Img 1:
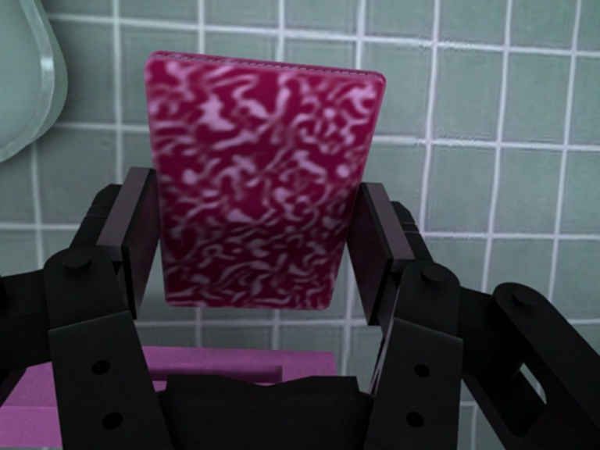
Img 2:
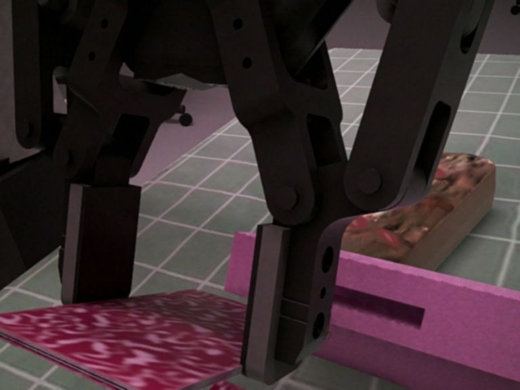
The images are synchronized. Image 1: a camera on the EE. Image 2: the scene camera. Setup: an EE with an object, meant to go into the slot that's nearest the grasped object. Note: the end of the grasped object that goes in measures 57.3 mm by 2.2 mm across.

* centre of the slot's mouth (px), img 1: (201, 372)
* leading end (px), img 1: (249, 306)
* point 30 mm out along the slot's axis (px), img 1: (201, 325)
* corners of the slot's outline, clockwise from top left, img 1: (118, 361), (282, 365), (282, 383), (113, 380)
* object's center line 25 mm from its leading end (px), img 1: (253, 256)
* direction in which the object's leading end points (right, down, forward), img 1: [-0.13, 0.75, 0.64]
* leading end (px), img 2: (259, 311)
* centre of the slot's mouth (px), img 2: (341, 296)
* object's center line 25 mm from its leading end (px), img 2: (219, 320)
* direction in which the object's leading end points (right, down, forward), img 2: [0.50, 0.07, 0.86]
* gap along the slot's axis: 3.2 cm
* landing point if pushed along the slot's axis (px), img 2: (301, 303)
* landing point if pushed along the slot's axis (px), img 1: (243, 357)

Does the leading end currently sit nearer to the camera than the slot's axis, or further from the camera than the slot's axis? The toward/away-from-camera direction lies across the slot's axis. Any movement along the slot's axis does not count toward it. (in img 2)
further

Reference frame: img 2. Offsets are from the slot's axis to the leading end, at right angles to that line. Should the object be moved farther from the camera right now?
No

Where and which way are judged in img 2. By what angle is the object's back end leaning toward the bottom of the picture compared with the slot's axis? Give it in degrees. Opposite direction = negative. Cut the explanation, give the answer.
1

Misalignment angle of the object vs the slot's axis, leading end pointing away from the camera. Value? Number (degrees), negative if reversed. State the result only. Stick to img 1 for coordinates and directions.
-1

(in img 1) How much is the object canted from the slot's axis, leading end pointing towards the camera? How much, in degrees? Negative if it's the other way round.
1

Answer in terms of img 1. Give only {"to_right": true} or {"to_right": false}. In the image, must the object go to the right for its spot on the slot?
{"to_right": false}

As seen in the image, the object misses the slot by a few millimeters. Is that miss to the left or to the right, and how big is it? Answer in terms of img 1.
To the right, 16 mm
